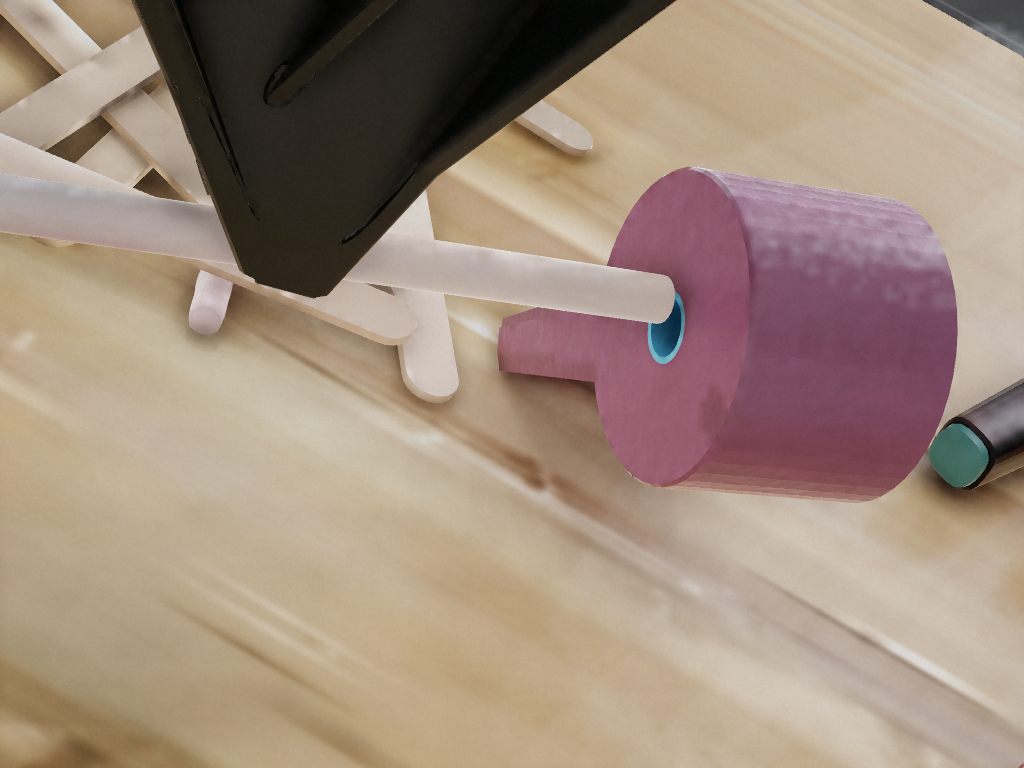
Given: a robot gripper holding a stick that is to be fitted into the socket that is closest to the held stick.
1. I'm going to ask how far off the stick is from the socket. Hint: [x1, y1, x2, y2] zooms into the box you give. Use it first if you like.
[470, 160, 800, 490]
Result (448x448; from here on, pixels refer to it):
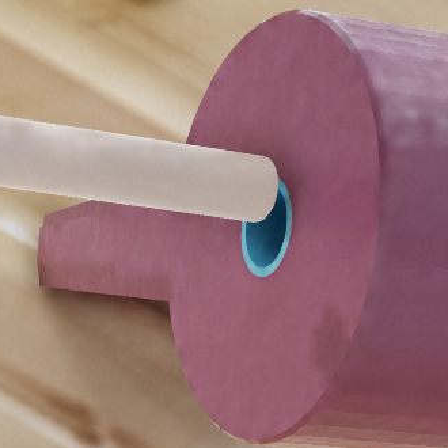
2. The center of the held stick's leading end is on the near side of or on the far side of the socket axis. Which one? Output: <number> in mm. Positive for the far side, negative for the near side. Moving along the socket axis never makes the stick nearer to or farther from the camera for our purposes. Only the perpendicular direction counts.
-3.4
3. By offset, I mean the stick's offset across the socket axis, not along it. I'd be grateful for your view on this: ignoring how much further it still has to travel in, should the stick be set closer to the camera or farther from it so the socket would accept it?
farther
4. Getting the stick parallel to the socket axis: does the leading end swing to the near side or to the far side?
near side
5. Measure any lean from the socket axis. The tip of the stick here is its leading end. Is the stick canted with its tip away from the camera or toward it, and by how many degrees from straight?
Tip away from the camera, 2°
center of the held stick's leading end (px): [262, 189]
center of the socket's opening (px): [266, 226]
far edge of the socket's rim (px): [246, 223]
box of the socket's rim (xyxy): [245, 184, 287, 267]
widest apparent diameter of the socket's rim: 84 px
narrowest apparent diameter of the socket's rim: 40 px
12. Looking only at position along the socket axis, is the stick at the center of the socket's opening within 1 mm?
no
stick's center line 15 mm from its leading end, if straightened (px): [134, 173]
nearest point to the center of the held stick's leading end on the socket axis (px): [242, 223]
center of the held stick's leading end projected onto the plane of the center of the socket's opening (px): [286, 192]
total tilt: 2 deg
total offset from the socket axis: 5.1 mm
